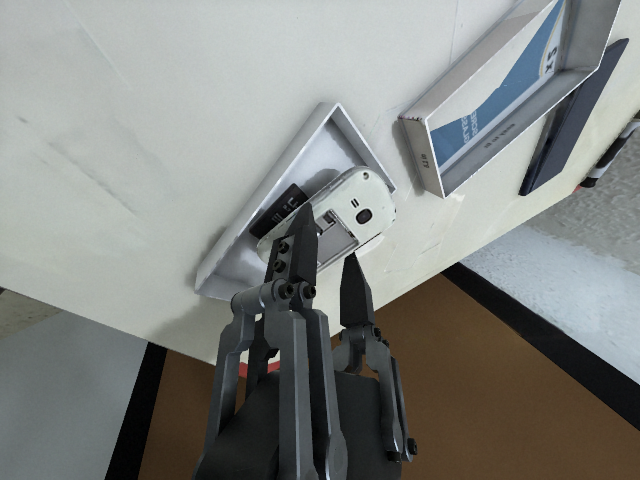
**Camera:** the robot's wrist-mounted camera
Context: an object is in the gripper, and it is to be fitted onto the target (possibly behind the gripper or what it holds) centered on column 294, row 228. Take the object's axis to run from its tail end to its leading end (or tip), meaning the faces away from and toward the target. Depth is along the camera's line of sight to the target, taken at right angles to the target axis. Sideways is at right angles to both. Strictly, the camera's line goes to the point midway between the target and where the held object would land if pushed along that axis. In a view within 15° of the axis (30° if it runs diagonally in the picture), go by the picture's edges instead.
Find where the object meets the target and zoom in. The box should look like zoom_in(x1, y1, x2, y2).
zoom_in(200, 110, 440, 350)
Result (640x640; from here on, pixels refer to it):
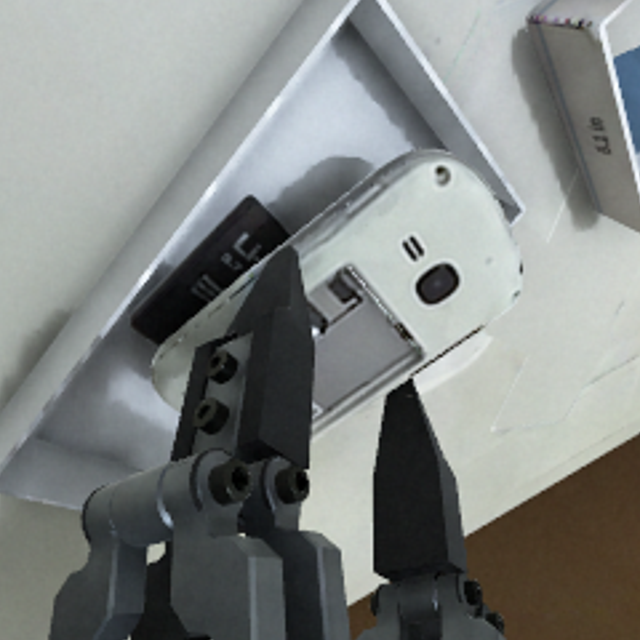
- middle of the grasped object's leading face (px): (335, 311)
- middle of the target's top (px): (251, 314)
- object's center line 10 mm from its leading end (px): (345, 331)
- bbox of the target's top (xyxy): [126, 198, 356, 404]
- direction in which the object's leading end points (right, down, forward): [-0.25, -0.62, 0.75]
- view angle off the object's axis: 39 deg
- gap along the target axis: 18 mm
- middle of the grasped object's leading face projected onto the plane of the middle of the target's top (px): (313, 283)
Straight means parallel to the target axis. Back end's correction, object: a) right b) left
a
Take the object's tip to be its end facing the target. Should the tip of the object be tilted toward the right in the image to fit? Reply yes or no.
no
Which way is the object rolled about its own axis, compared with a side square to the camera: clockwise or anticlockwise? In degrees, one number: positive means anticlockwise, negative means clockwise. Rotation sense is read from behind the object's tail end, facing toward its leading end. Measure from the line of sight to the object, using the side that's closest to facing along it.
14
